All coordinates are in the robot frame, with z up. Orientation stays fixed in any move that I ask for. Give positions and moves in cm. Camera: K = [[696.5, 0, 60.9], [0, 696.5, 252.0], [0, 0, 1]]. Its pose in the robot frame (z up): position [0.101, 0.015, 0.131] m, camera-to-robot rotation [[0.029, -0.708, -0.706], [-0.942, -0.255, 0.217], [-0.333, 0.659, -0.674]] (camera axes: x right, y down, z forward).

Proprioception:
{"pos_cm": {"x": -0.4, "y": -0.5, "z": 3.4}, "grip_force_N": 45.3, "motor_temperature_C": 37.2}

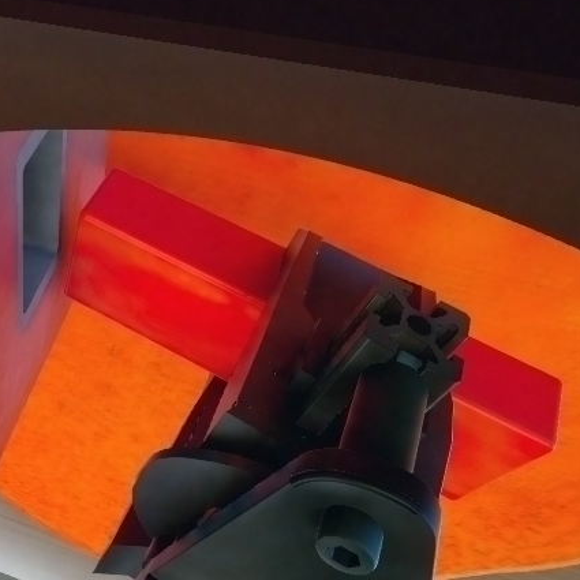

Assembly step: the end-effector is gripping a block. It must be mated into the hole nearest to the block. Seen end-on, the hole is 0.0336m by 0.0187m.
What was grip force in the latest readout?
45.3 N

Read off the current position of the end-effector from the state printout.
{"x": -0.4, "y": -0.5, "z": 3.4}

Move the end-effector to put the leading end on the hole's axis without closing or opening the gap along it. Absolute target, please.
{"x": 1.2, "y": -0.5, "z": 4.9}
